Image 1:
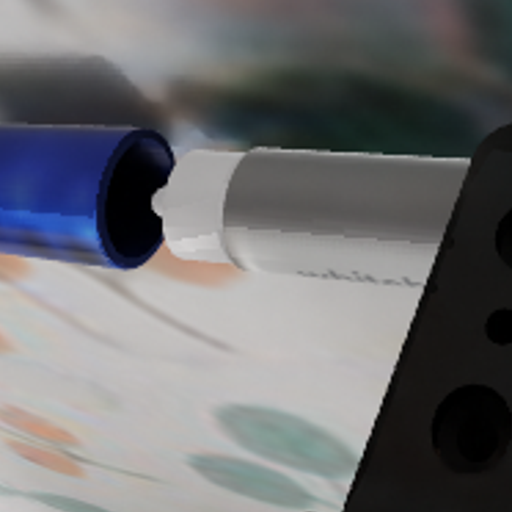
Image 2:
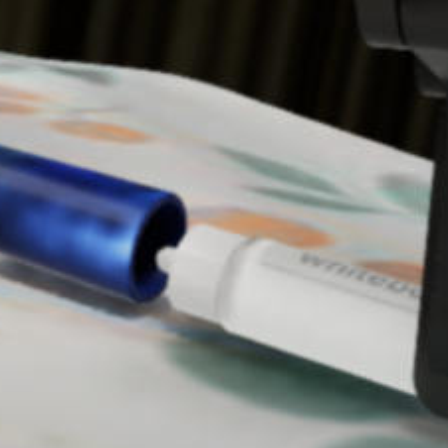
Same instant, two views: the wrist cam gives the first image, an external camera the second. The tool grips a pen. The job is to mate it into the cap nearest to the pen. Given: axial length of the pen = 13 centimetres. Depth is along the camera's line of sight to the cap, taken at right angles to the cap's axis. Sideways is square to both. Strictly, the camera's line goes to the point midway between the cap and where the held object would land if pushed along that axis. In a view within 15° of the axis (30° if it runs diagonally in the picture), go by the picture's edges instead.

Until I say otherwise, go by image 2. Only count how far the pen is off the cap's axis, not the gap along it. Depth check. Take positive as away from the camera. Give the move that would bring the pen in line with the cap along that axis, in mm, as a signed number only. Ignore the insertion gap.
+1.4
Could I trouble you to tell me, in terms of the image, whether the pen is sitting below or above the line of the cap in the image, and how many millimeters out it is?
Below, 0.9 mm
